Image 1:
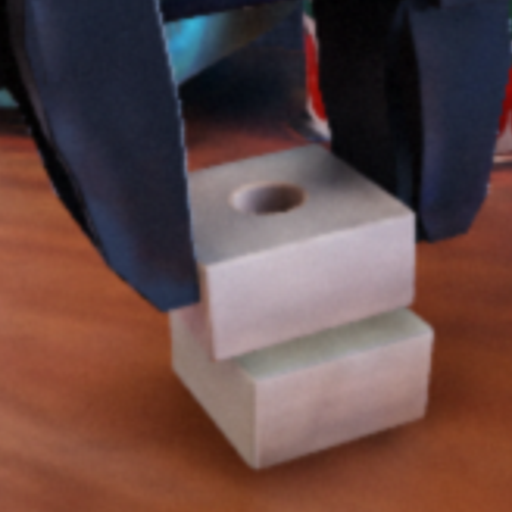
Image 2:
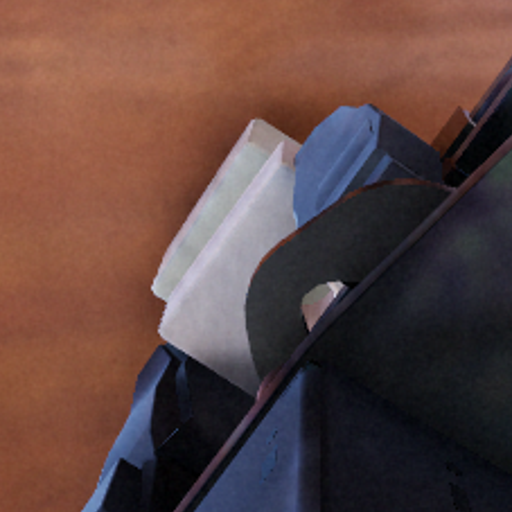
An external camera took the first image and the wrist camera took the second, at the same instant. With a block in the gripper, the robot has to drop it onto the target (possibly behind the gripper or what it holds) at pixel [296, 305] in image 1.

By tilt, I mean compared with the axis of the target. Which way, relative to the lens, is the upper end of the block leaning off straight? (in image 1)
Toward the lens
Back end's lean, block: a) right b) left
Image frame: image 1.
b
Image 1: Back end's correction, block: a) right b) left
a
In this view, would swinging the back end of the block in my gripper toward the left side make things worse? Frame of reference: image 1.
Yes
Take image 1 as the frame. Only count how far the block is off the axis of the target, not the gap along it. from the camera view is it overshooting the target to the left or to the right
to the left
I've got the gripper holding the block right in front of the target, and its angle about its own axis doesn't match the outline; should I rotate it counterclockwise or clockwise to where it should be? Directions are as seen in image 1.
Rotate it 3° counterclockwise.
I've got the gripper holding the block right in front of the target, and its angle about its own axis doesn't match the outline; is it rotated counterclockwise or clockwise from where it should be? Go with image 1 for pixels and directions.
It's rotated 3° clockwise from where it should be.
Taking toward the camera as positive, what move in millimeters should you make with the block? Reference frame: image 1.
2 mm
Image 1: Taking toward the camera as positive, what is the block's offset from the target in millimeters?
-2 mm
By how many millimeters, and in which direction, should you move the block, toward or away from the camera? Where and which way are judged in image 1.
2 mm toward the camera
